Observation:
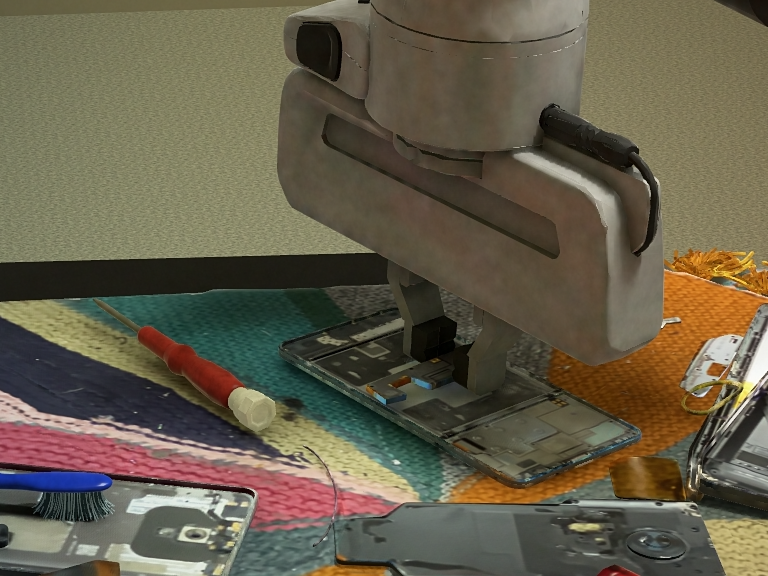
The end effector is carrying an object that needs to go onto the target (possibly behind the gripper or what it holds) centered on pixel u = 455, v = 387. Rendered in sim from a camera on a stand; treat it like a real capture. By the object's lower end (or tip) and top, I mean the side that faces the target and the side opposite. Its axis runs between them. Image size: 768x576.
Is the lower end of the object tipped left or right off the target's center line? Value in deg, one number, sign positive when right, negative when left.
1
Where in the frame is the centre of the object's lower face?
[433, 376]
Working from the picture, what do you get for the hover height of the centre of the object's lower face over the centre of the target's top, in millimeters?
3.3 mm
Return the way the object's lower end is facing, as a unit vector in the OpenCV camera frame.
[-0.04, 0.90, 0.44]
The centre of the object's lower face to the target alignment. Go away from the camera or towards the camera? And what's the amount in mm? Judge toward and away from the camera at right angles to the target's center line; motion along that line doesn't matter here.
towards, 2.5 mm
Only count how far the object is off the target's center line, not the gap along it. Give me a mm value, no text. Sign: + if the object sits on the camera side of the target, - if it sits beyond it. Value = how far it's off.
-2.5
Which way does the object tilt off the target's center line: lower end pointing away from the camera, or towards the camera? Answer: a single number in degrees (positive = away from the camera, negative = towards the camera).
1
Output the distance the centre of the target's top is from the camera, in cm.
115.4 cm
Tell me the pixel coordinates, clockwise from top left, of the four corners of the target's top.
[271, 344], [401, 302], [649, 433], [517, 485]
